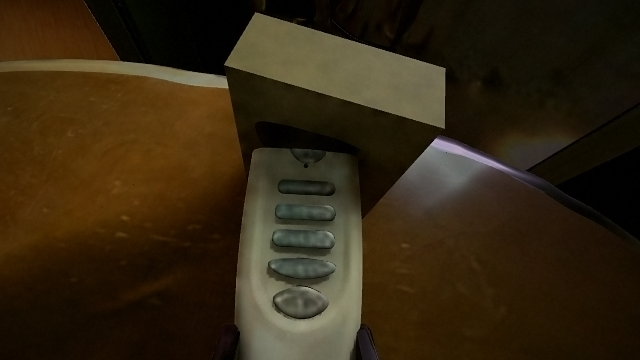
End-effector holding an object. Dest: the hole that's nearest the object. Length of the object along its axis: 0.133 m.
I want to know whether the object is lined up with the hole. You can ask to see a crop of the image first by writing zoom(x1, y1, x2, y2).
zoom(100, 20, 440, 360)
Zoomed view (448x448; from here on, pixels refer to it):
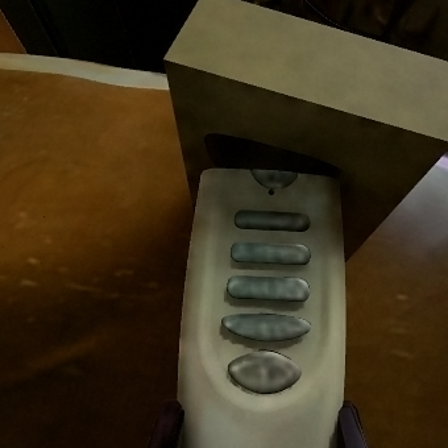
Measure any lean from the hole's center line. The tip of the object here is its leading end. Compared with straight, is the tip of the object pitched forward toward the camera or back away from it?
The tip is pitched forward toward the camera.
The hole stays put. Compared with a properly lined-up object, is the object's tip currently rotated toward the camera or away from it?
The tip is rotated 9° toward the camera.
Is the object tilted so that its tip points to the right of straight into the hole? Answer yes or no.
no
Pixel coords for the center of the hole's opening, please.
(274, 168)
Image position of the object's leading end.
(270, 179)
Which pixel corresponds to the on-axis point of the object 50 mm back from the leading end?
(264, 324)
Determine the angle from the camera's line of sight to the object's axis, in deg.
68 degrees
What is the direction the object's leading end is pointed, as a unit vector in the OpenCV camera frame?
[0.02, -0.96, 0.29]
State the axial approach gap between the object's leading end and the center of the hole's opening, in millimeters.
5.7 mm
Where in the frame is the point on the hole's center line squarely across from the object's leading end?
(270, 180)
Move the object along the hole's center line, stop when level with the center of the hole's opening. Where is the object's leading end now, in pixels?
(274, 167)
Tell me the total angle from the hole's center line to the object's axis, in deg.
17 degrees
